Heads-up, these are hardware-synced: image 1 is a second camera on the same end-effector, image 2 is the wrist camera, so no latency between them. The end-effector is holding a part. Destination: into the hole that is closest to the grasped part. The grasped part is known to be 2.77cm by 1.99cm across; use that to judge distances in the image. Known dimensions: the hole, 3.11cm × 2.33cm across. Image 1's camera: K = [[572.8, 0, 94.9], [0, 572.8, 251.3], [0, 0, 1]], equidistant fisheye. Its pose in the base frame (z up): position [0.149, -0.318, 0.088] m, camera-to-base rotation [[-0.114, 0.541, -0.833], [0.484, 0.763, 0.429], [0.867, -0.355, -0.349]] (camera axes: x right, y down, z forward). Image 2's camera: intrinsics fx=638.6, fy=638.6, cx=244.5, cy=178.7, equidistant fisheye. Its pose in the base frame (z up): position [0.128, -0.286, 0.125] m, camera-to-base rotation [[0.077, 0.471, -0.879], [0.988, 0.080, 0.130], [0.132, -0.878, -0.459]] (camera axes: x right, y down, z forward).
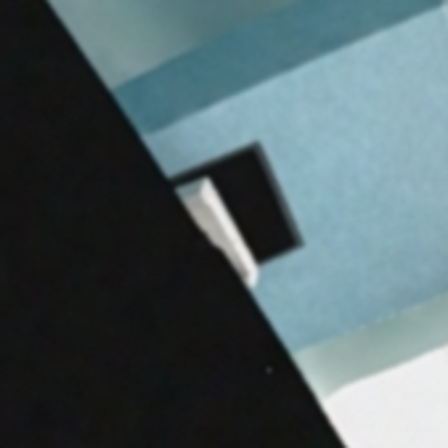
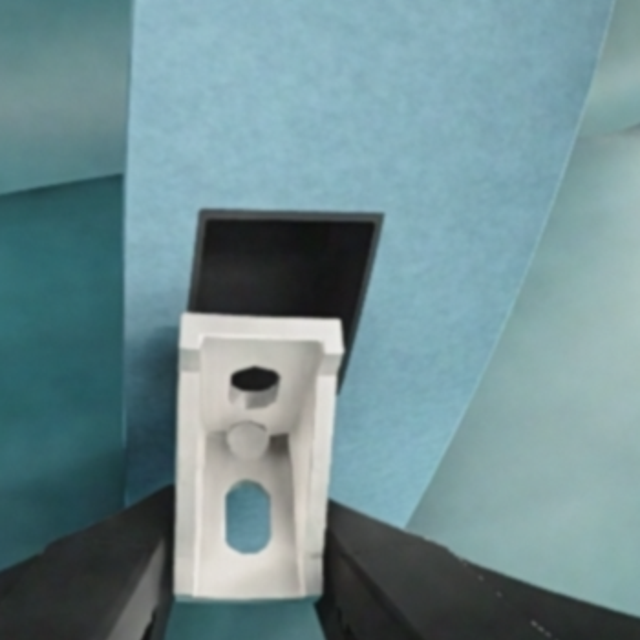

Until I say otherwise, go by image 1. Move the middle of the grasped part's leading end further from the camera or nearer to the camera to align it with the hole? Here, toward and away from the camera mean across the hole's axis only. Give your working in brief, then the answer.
Image 1: leading end at (160, 250), hole at (196, 232)
Image 2: leading end at (252, 378), hole at (276, 316)
Let g be the gap along the axis, d the offset away from image 1's camera, and s the offset to the right in image 1
s ≈ -6.4 mm
In image 1 it looks 2.3 mm out along the axis: 0.56 g + 0.82 d + 0.05 s = 2.3
In image 2 it looks -5.3 mm across the axis (right is positive): 0.74 d + 0.68 s = -5.3
Solving: g = 6.6 mm, d = -1.3 mm
Answer: further

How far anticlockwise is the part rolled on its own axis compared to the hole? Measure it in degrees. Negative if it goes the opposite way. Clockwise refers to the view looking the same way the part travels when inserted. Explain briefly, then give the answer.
Across its leading end, its midline runs from (130, 203) to (188, 293)
Matched to the hole, that would run from (133, 202) to (184, 294)
So it's rolled about 4° anticlockwise
Answer: 4

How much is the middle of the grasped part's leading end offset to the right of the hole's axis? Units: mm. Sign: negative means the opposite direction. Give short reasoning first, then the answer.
Leading end at (160, 250), hole at (196, 232)
Gap along the axis ≈ 6.4 mm
Pushed straight in, it lands at (160, 229)
Its miss has a component of 36.1 px to the left
Scale that way ≈ 5.63 px/mm
Offset = 36.1 / 5.63 = 6.4 mm
Answer: -6.4

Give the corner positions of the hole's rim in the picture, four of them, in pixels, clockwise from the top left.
(88, 218), (252, 144), (298, 247), (148, 306)

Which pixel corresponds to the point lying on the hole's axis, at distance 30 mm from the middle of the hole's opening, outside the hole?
(208, 356)

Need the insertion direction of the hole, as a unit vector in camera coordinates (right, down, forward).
[0.08, -0.59, 0.80]

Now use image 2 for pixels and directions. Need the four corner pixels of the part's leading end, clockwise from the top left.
(176, 312), (344, 318), (310, 425), (179, 422)

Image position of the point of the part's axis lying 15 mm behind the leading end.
(253, 481)

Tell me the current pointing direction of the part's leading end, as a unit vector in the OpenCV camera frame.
[0.00, -0.65, 0.76]

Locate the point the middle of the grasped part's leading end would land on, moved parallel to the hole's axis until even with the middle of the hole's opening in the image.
(245, 345)
